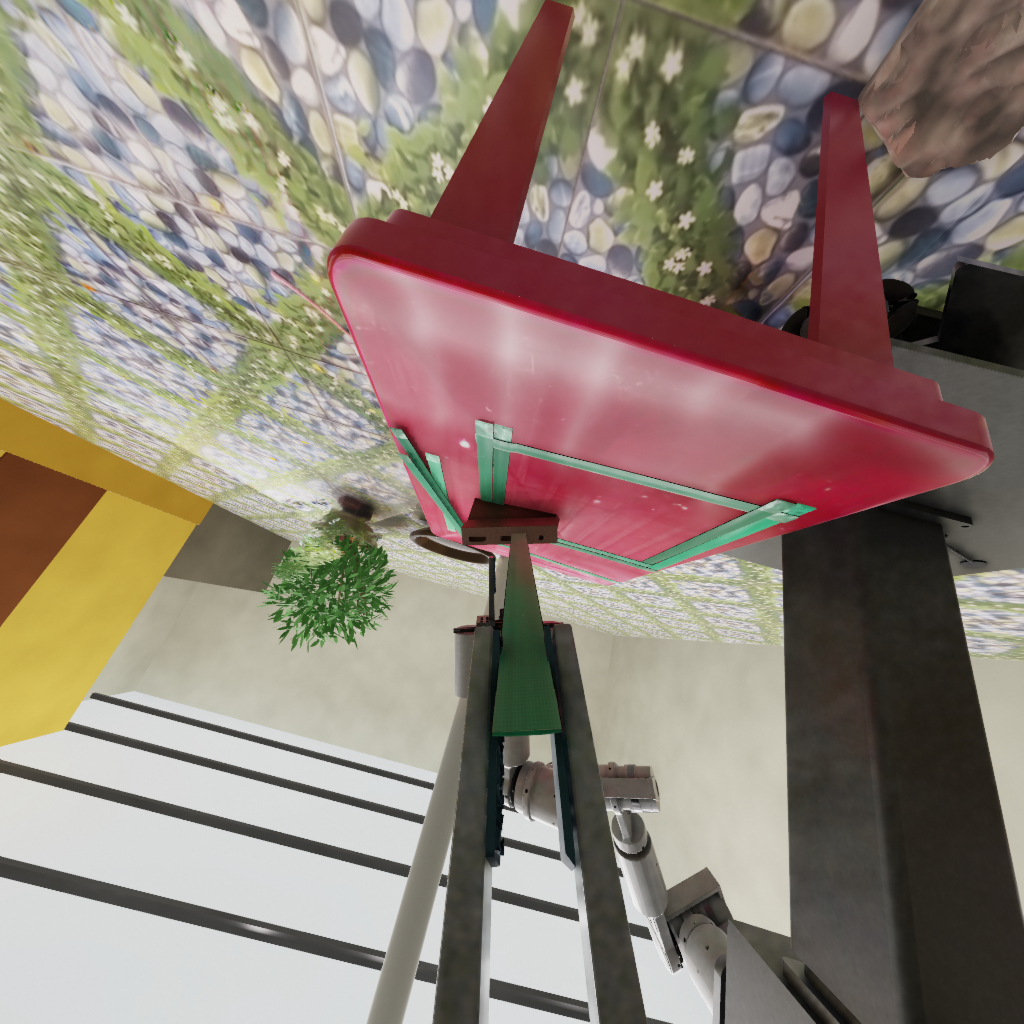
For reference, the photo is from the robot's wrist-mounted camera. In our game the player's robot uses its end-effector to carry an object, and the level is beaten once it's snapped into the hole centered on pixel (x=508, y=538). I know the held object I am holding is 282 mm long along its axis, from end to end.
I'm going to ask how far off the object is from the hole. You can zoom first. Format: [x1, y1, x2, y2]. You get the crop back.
[470, 480, 570, 580]
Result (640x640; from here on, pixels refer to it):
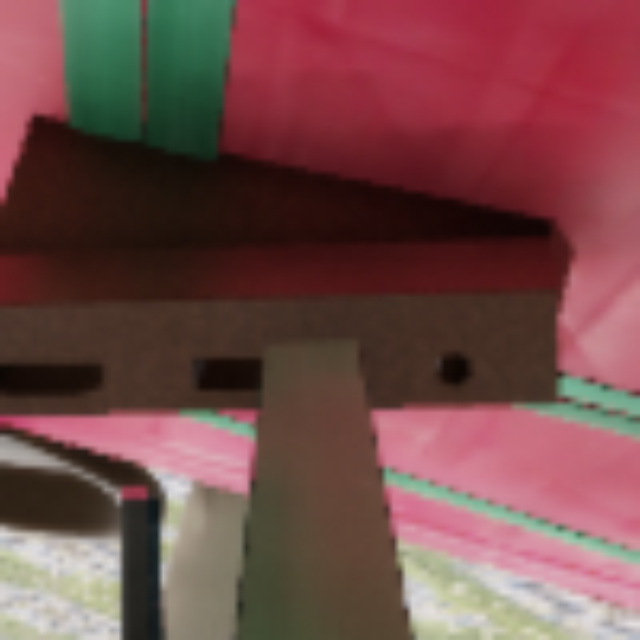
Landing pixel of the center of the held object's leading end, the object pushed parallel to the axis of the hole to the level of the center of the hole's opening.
x=322, y=300
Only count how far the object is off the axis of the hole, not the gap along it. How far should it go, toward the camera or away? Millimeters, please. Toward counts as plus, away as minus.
-17.3 mm
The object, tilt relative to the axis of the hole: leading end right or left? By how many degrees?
2° left
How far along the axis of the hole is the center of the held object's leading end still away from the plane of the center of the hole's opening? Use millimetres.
Unclear from this far: about 10 to 49 mm. A closer look would help.
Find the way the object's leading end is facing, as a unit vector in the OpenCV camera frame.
[0.01, -0.09, 1.00]
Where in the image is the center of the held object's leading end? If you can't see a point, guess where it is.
x=311, y=346
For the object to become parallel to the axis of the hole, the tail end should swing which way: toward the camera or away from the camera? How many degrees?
9° away
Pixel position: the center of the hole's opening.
x=249, y=374
